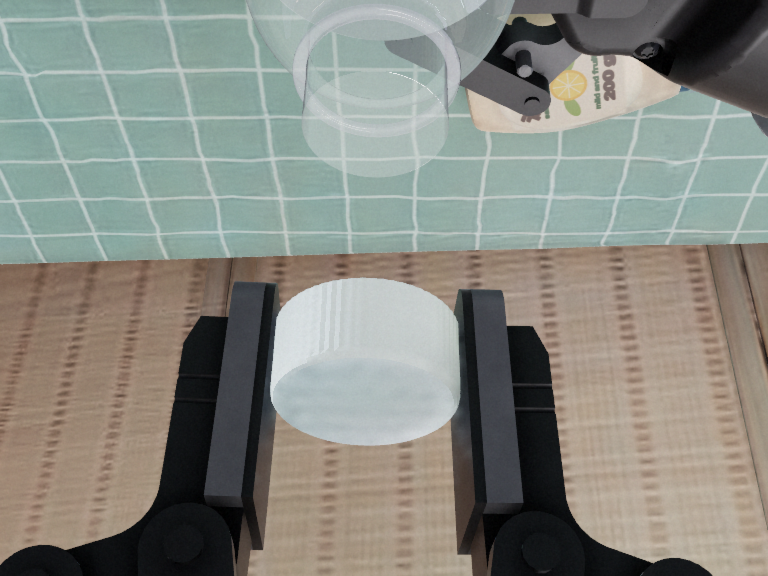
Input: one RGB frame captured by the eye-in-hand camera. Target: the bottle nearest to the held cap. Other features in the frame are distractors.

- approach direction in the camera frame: [0.01, -0.82, 0.58]
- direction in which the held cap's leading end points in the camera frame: [0.02, -0.80, 0.59]
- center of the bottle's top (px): (375, 128)

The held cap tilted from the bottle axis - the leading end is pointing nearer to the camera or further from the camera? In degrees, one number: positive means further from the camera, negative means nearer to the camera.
+1
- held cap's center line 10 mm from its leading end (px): (365, 384)
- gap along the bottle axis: 34.8 mm

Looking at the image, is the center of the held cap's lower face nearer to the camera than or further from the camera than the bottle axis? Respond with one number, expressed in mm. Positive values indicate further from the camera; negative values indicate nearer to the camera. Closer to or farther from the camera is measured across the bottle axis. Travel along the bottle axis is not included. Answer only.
+12.1

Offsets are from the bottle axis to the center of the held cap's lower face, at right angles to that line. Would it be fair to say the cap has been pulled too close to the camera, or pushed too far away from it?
pushed
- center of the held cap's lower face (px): (367, 331)
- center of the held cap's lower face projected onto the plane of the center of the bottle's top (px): (371, 174)
